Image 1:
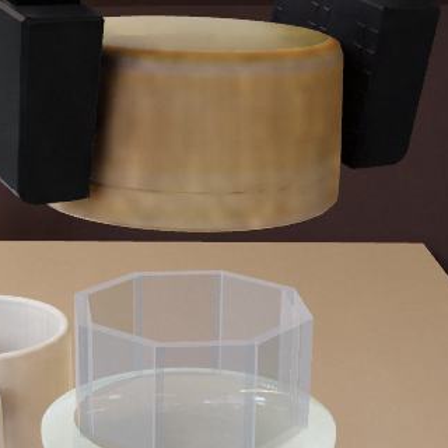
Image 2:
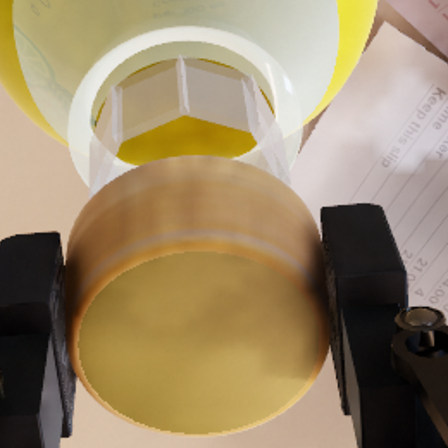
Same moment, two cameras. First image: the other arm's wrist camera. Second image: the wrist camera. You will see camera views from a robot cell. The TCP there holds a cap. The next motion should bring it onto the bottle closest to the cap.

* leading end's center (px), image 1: [185, 192]
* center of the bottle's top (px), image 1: [191, 304]
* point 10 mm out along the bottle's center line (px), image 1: [193, 212]
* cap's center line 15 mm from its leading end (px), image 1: [189, 45]
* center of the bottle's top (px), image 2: [189, 191]
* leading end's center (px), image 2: [193, 259]
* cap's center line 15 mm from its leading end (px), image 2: [198, 339]
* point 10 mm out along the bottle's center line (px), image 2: [192, 238]
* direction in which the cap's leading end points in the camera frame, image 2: [0.01, -0.57, 0.82]
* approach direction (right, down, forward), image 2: [0.00, -0.57, 0.82]
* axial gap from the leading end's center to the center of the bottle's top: 11.7 mm
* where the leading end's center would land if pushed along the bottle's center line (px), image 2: [189, 203]
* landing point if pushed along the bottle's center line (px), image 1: [183, 299]
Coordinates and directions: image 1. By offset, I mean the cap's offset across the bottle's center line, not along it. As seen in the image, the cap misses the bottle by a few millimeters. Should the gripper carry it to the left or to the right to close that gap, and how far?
To the right, 0.9 mm
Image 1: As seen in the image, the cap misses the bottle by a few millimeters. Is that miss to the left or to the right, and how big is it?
To the left, 0.9 mm
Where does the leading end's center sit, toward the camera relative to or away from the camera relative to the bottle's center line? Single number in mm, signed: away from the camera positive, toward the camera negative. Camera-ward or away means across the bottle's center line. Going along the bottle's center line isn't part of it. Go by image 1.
1.7
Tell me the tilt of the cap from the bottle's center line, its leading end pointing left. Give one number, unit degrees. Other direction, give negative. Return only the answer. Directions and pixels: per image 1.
1
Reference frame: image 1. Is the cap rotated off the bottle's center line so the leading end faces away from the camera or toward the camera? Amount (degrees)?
0°
